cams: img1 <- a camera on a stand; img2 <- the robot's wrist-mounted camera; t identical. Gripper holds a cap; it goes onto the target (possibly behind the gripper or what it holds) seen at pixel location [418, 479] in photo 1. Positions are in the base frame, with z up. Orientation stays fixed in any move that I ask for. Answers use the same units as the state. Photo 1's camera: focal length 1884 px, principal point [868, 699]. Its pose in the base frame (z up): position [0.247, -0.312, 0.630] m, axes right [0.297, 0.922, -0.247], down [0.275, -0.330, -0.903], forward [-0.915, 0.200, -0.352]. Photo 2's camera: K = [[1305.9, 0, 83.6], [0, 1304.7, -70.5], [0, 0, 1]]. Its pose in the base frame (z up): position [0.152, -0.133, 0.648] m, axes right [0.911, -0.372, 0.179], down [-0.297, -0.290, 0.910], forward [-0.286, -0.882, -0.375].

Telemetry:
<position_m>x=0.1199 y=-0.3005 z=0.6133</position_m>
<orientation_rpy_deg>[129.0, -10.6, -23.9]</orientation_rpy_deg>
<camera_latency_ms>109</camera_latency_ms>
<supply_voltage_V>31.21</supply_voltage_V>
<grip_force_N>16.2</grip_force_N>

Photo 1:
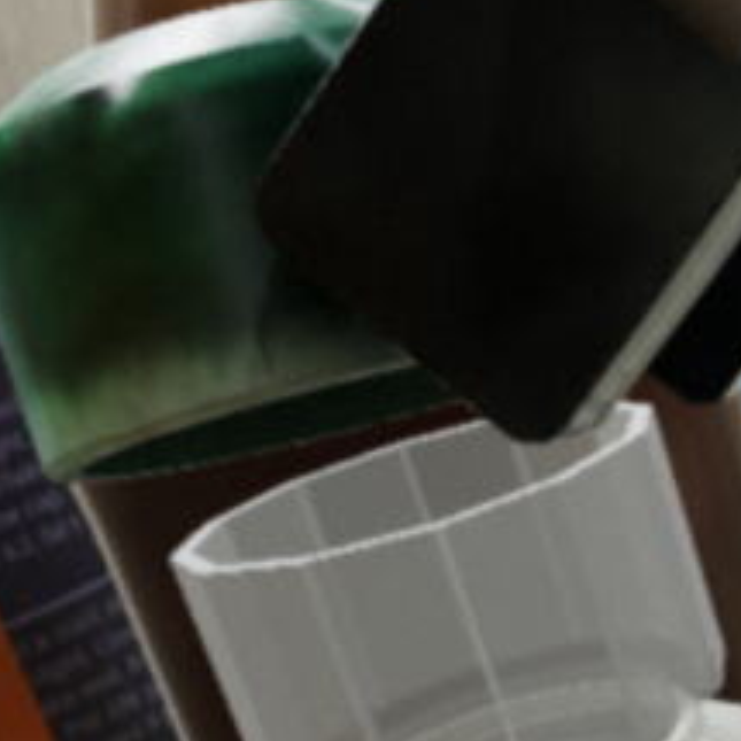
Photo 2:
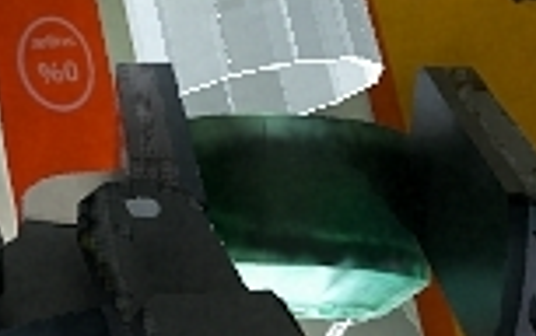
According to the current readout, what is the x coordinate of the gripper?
0.1199
